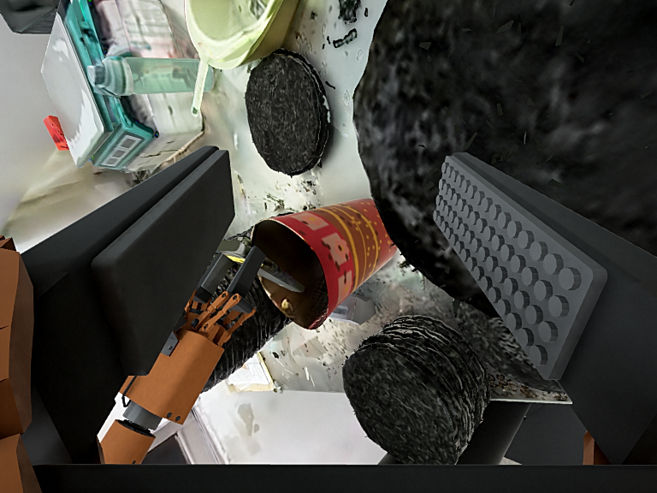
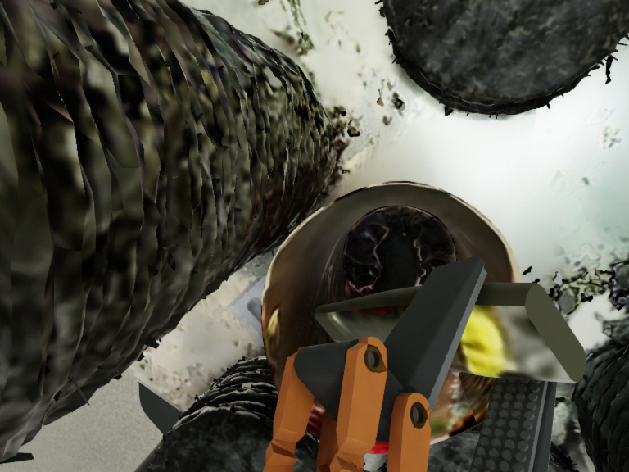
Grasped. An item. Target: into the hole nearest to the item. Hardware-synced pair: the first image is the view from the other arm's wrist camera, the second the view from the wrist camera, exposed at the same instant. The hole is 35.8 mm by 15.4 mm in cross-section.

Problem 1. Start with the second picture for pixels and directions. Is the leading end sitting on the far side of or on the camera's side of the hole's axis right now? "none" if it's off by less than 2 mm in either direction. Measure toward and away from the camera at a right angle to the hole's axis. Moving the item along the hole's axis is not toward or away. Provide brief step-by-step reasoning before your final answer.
The second picture: leading end at (328, 323), hole at (262, 313)
The first picture: leading end at (297, 288), hole at (339, 309)
Let g be the gap along the axis, d the offset away from the second picture's camera, and s the offset downward in the second picture
s ≈ 10.8 mm
In the second picture it looks 44.1 mm out along the axis: 0.28 g + 0.96 d - 0.05 s = 44.1
In the first picture it looks 72.5 mm out along the axis: 0.61 g - 0.36 d - 0.7 s = 72.5
Solving: g = 135.4 mm, d = 7.0 mm
Answer: Far side
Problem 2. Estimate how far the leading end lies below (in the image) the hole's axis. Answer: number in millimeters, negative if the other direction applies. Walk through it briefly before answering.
Leading end at (328, 323), hole at (262, 313)
Gap along the axis ≈ 134.7 mm
Pushed straight in, it lands at (268, 324)
Its miss has a component of 11.2 px down in the image
Scale that way ≈ 1.03 px/mm
Offset = 11.2 / 1.03 = 10.9 mm
Answer: 10.9
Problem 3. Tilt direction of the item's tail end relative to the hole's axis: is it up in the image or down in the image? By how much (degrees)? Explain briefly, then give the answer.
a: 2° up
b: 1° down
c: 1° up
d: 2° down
Leading end at (328, 323)
50 mm back along its center line: (374, 325)
If it were straight, that would be at (368, 323)
The difference has a component of 3.0 px down in the image
At about 1.82 px/mm, that's 3.0 / 1.82 = 1.6 mm
Its tail end leans asin(1.6 / 50) = 2° that way, so its leading end points up in the image
Answer: d
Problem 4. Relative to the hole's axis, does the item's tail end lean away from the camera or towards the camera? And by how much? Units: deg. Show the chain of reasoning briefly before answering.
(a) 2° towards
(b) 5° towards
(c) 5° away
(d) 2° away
If it were straight, the item would be seen about 26° from end-on
It's seen about 31° from end-on
Its tail end leans 31 - 26 = 5° away from the camera, so its leading end points towards the camera
Answer: c
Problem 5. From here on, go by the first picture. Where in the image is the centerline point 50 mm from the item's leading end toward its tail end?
(277, 276)
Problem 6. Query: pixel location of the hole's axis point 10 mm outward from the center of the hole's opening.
(336, 308)
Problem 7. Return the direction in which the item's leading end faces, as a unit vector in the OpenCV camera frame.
[0.50, 0.44, 0.75]
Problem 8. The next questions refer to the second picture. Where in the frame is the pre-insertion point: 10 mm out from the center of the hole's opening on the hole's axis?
(265, 313)
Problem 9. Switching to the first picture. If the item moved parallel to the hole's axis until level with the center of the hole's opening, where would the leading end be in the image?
(344, 311)
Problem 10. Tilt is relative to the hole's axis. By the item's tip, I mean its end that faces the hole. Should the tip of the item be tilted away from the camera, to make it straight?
No
